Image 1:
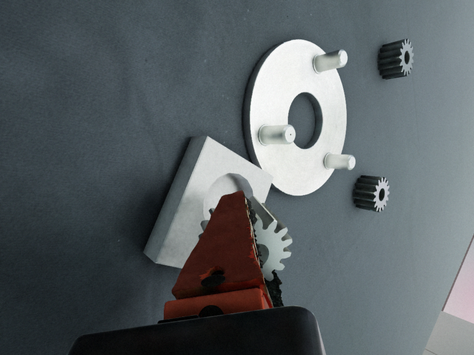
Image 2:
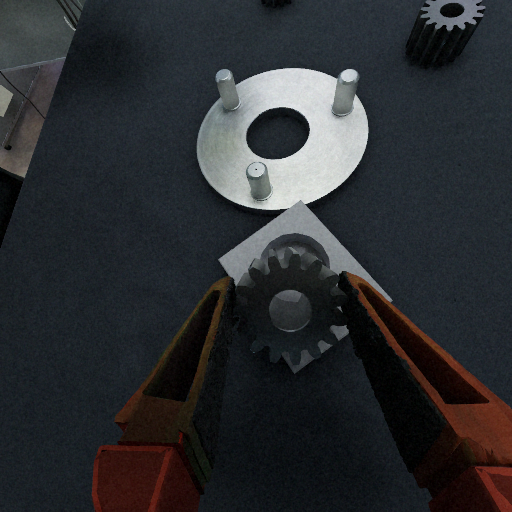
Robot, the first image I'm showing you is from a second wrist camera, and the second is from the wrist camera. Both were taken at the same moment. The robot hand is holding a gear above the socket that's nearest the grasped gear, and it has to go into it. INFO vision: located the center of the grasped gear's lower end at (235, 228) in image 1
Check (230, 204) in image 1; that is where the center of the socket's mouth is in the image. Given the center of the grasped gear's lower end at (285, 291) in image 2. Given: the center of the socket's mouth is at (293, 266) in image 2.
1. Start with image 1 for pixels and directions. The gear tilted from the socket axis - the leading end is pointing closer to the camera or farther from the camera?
farther
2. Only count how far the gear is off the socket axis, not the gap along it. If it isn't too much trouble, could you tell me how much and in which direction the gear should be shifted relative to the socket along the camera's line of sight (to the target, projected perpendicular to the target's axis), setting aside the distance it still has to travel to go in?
15.3 mm away from the camera
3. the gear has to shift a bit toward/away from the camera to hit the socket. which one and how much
away, 15.3 mm
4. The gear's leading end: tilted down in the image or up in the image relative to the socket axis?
up
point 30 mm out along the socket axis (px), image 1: (260, 213)
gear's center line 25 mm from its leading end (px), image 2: (289, 310)
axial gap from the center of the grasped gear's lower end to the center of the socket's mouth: 30.1 mm
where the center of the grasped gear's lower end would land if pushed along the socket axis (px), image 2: (287, 298)
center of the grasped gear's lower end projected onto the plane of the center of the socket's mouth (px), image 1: (206, 216)
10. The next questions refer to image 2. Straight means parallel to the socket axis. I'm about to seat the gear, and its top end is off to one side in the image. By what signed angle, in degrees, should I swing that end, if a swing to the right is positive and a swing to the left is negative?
-6°
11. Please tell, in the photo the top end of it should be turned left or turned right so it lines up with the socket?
left
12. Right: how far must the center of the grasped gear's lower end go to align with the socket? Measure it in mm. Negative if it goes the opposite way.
4.4
